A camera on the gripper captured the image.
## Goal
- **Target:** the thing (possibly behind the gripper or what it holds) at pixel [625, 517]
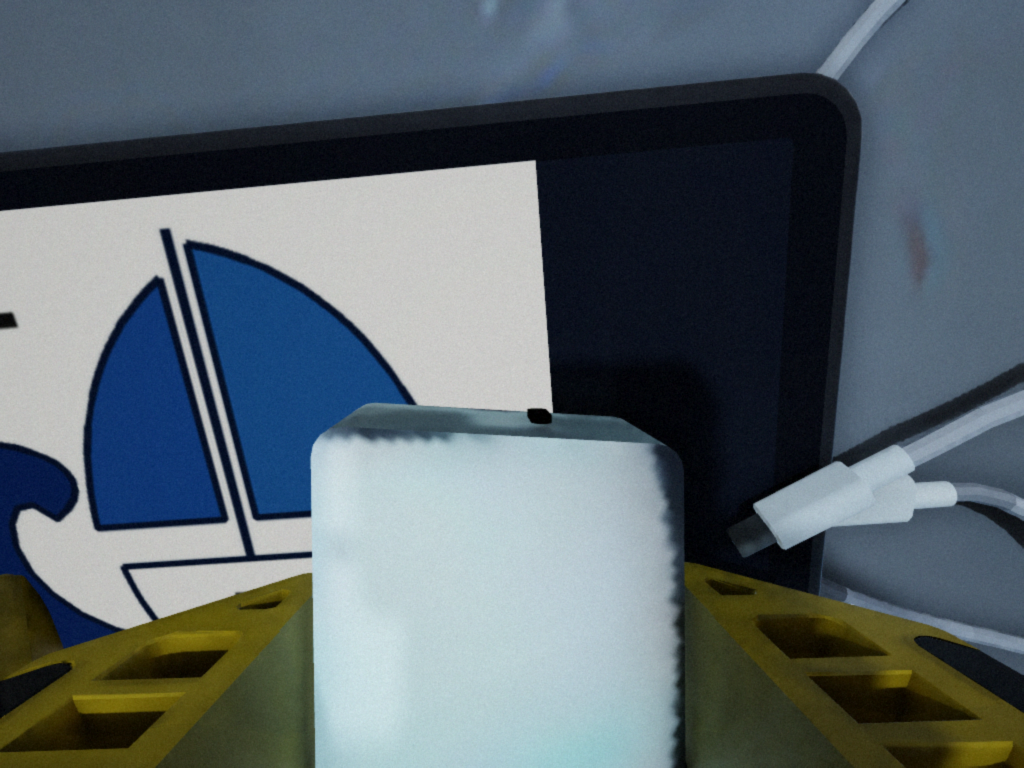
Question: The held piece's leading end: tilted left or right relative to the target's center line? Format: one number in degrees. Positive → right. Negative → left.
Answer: -6

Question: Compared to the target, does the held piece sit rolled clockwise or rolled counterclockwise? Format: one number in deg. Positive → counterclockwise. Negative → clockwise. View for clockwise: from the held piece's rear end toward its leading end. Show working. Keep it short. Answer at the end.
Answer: Across its leading end, its midline runs from [351, 558] to [640, 553]
Matched to the target, that would run from [352, 575] to [640, 536]
So it's rolled about 7° clockwise
=> -7

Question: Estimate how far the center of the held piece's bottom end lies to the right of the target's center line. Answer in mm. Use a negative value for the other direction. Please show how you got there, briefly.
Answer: Leading end at [498, 555], target at [625, 517]
Gap along the axis ≈ 17.9 mm
Pushed straight on, it lands at [500, 505]
Its miss has a component of 120.9 px left
Scale that way ≈ 4.74 px/mm
Offset = 120.9 / 4.74 = 25.5 mm
=> -25.5

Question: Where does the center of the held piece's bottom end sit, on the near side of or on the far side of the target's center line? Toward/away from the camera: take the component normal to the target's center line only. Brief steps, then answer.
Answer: Leading end at [498, 555], target at [625, 517]
Gap along the axis ≈ 17.9 mm
Pushed straight on, it lands at [500, 505]
Its miss has a component of 30.0 px to the near side
Scale that way ≈ 4.19 px/mm
Offset = 30.0 / 4.19 = 7.2 mm
=> Near side

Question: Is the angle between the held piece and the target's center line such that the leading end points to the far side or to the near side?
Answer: Far side

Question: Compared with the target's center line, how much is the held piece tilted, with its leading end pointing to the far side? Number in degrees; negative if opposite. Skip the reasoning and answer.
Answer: 11
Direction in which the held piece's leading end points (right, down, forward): [-0.07, -0.10, 0.99]
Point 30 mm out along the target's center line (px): [660, 615]
